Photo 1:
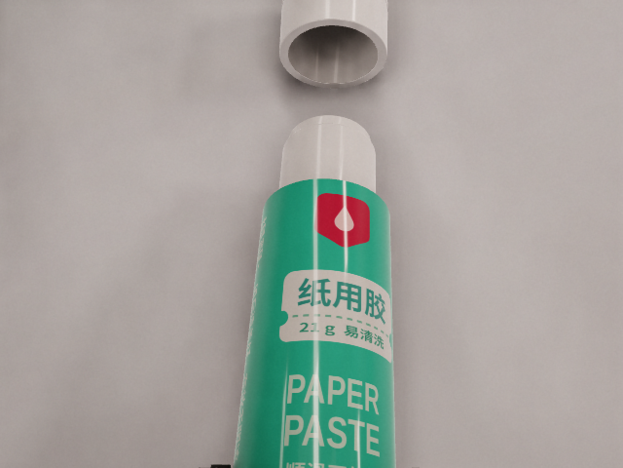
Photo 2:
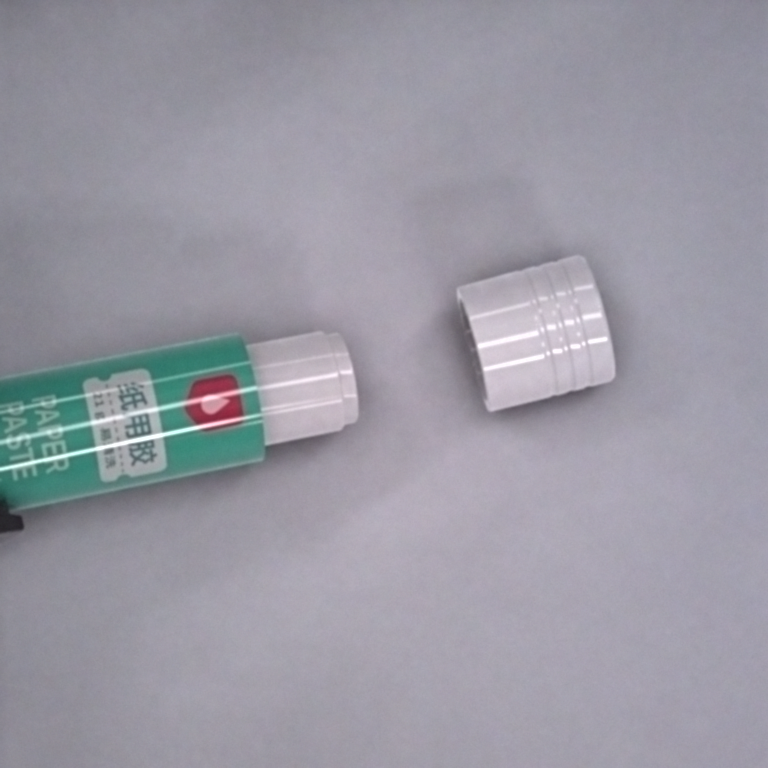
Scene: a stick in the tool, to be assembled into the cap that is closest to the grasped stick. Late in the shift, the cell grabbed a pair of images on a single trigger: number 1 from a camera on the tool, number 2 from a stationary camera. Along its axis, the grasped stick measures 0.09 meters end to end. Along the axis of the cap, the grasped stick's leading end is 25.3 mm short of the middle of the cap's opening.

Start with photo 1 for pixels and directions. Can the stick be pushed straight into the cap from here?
No. Tilt the stick's rear end 11 deg away from the camera, pivoting on its leading end. Move the stick 3 mm away from the camera. Then guide it straight in.
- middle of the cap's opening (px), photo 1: (332, 56)
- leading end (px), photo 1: (329, 144)
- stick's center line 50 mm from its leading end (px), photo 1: (319, 368)
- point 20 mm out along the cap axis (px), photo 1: (330, 130)
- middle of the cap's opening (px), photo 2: (473, 349)
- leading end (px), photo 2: (346, 377)
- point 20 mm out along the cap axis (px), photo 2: (373, 375)
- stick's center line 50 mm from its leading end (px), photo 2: (90, 427)
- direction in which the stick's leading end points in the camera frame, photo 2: [0.96, -0.19, 0.20]
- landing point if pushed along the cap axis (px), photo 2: (472, 344)
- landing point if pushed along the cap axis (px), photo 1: (332, 47)
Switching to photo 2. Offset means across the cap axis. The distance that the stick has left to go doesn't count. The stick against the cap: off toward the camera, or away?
toward the camera
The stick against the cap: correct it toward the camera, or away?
away
